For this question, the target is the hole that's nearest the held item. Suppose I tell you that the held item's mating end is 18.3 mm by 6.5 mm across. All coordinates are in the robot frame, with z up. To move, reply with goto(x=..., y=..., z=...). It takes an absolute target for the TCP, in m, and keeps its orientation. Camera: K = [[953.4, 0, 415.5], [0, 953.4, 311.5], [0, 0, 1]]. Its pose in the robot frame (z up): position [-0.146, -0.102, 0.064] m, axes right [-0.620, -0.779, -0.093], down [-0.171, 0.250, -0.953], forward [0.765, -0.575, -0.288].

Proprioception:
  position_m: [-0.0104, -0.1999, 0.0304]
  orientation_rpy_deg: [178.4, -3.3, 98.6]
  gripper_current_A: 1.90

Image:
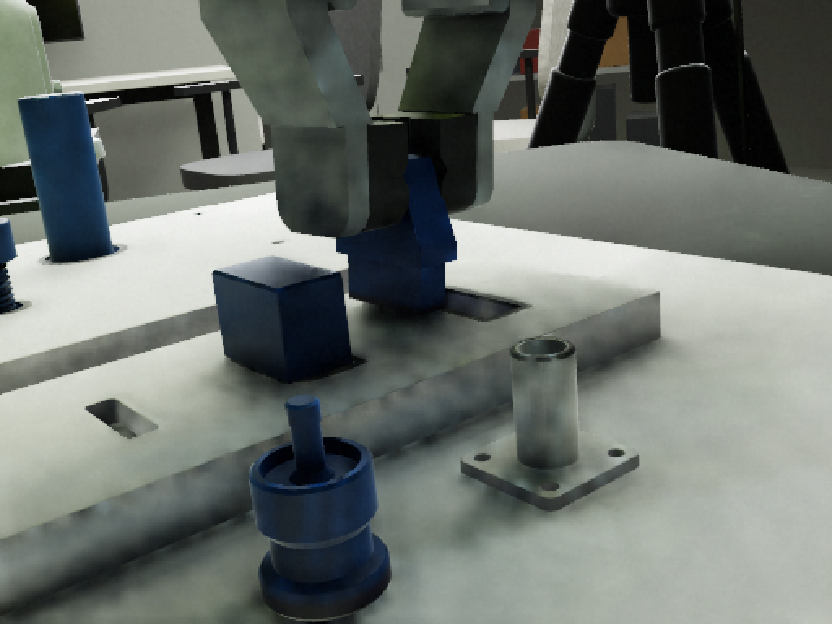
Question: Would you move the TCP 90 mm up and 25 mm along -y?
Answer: goto(x=-0.0104, y=-0.2249, z=0.1204)
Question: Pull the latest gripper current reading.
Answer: 1.90 A
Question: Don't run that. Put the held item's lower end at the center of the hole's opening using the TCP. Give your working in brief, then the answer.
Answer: Now at [-0.0104, -0.1999, 0.0304]
Move by [-0.0080, -0.0096, -0.0010]
x: -0.0104 - 0.0080 = -0.0184
y: -0.1999 - 0.0096 = -0.2095
z: 0.0304 - 0.0010 = 0.0294
Answer: goto(x=-0.0184, y=-0.2095, z=0.0294)
